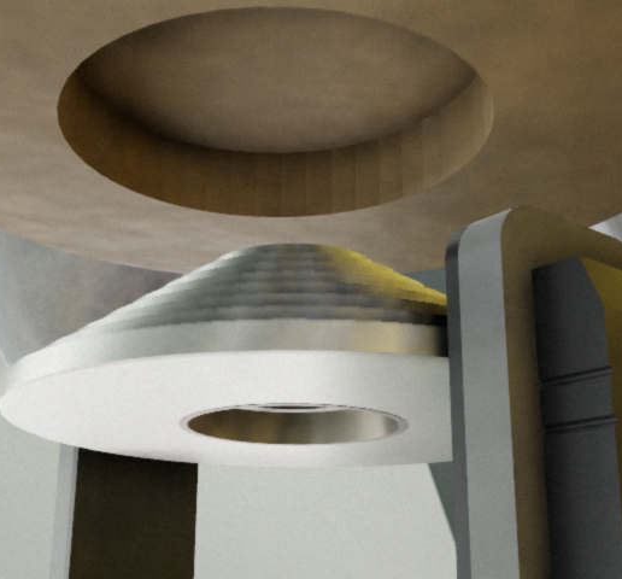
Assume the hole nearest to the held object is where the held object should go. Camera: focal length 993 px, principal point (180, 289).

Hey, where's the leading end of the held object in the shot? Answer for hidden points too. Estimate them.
(291, 273)
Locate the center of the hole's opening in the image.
(270, 133)
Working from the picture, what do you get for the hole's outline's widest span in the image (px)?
435 px
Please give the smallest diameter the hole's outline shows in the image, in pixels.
209 px
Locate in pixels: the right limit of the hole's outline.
(489, 134)
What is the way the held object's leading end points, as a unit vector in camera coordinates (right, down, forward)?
[0.03, -0.95, 0.31]
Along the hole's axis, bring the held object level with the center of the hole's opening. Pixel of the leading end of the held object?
(293, 122)
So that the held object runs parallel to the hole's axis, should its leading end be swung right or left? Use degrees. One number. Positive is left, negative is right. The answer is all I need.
-1
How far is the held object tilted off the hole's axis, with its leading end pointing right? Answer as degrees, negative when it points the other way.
-1
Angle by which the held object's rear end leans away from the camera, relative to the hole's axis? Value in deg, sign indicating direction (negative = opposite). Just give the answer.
1
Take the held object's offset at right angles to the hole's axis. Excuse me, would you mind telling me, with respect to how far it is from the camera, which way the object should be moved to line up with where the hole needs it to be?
Farther from the camera
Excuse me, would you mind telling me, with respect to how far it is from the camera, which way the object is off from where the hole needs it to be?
Too near the camera
